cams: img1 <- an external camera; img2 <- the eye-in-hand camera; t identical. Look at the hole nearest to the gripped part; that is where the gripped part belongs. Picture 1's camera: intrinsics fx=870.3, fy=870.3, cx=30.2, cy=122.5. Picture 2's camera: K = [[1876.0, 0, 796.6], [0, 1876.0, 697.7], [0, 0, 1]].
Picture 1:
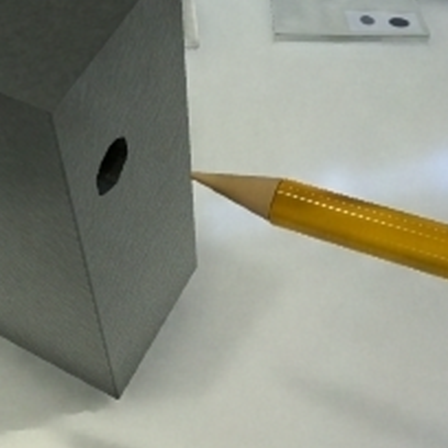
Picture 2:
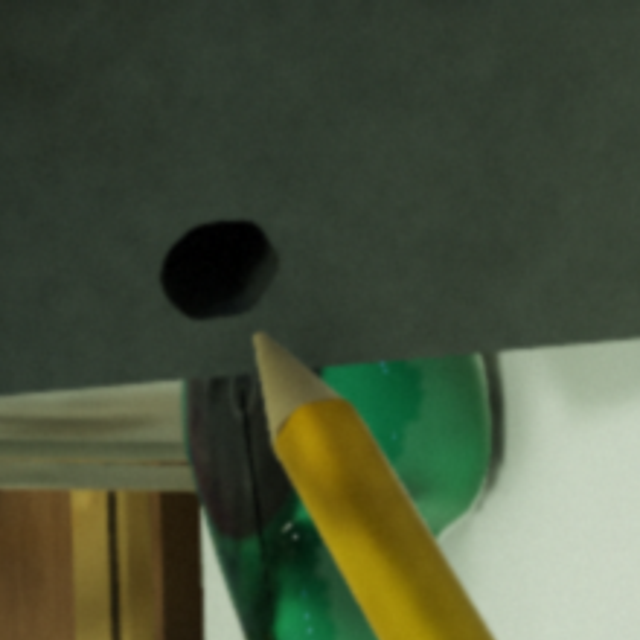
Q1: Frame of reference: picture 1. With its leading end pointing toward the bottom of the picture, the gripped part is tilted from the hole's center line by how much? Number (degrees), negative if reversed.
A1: 4

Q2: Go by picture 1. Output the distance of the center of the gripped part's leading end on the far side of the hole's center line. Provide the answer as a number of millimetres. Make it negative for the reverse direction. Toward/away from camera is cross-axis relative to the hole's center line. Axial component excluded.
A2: 0

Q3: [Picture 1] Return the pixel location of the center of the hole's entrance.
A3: (112, 166)

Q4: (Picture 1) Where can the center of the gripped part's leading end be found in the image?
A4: (190, 174)

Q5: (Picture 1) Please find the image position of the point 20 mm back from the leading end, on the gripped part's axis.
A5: (317, 212)

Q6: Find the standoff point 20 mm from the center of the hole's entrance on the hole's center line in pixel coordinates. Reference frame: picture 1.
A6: (225, 211)

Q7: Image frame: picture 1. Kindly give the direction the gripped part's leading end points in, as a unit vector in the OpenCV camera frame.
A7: [-0.85, -0.25, 0.46]

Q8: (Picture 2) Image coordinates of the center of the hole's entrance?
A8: (221, 271)

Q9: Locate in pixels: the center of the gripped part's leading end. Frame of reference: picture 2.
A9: (258, 334)

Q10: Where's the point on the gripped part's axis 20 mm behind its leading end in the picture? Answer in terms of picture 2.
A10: (346, 485)

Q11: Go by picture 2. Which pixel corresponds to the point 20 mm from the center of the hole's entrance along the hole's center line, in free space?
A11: (306, 420)

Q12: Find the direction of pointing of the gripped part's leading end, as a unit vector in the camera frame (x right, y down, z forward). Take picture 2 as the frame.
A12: [-0.49, -0.67, 0.57]

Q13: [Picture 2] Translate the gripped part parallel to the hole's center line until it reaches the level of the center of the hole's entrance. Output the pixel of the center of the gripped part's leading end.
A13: (205, 241)

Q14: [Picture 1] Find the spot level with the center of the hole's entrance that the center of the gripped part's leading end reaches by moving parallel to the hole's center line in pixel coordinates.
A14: (120, 147)

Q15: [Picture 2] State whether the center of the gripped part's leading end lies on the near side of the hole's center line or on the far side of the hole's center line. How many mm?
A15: 3 mm to the near side
